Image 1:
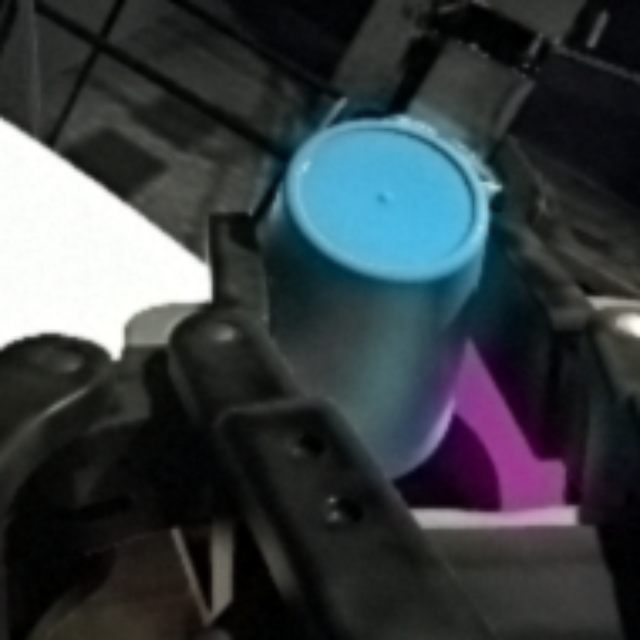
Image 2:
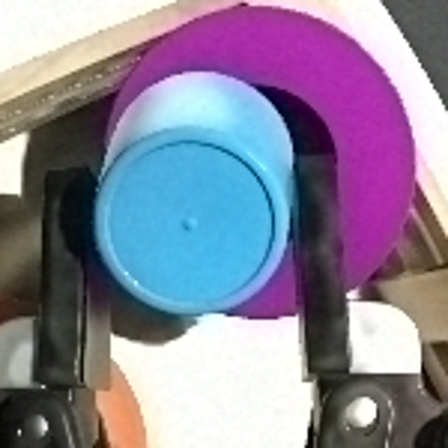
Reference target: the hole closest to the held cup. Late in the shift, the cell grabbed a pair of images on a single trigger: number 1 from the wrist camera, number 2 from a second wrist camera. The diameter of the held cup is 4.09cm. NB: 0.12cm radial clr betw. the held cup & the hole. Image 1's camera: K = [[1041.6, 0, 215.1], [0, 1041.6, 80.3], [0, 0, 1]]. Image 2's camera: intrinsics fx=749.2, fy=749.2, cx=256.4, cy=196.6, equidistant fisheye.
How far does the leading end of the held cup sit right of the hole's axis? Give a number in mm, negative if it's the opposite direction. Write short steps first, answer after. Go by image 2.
Leading end at (201, 164), hole at (255, 167)
Gap along the axis ≈ 33.6 mm
Pushed straight in, it lands at (225, 149)
Its miss has a component of 29.7 px left
Scale that way ≈ 3.74 px/mm
Offset = 29.7 / 3.74 = 7.9 mm
Answer: -7.9
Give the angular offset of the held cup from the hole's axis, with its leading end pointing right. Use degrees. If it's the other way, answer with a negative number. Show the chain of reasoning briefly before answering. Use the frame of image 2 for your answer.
Leading end at (201, 164)
50 mm back along its center line: (190, 220)
If it were straight, that would be at (139, 203)
The difference has a component of 49.3 px right
At about 6.21 px/mm, that's 49.3 / 6.21 = 7.9 mm
Its rear end leans asin(7.9 / 50) = 9° that way, so its leading end points left
Answer: -9
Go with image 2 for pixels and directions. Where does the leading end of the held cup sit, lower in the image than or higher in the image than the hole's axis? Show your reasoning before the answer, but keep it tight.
Leading end at (201, 164), hole at (255, 167)
Gap along the axis ≈ 33.6 mm
Pushed straight in, it lands at (225, 149)
Its miss has a component of 17.5 px up in the image
Scale that way ≈ 3.76 px/mm
Offset = 17.5 / 3.76 = 4.7 mm
Answer: higher
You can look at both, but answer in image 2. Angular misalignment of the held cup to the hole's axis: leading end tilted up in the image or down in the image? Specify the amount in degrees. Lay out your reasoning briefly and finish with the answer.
Leading end at (201, 164)
50 mm back along its center line: (190, 220)
If it were straight, that would be at (139, 203)
The difference has a component of 16.4 px down in the image
At about 6.3 px/mm, that's 16.4 / 6.3 = 2.6 mm
Its rear end leans asin(2.6 / 50) = 3° that way, so its leading end points up in the image
Answer: up, 3°
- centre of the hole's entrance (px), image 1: (387, 486)
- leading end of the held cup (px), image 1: (339, 376)
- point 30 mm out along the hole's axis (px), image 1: (386, 408)
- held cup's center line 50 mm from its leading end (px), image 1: (381, 208)
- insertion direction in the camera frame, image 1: [0.12, 0.73, 0.67]
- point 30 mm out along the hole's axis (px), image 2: (239, 183)
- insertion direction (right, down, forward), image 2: [0.12, -0.16, 0.98]
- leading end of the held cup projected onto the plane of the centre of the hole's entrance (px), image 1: (346, 466)
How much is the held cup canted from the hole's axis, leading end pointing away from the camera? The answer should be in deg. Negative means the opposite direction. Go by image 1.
3
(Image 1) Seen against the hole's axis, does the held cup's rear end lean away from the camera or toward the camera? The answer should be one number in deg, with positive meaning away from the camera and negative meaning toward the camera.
-3
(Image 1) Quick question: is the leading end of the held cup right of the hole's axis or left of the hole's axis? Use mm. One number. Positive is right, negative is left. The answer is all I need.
-8.2
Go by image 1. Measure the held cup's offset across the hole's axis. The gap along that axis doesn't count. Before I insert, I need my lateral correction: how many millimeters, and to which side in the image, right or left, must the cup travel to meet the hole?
8.2 mm, right
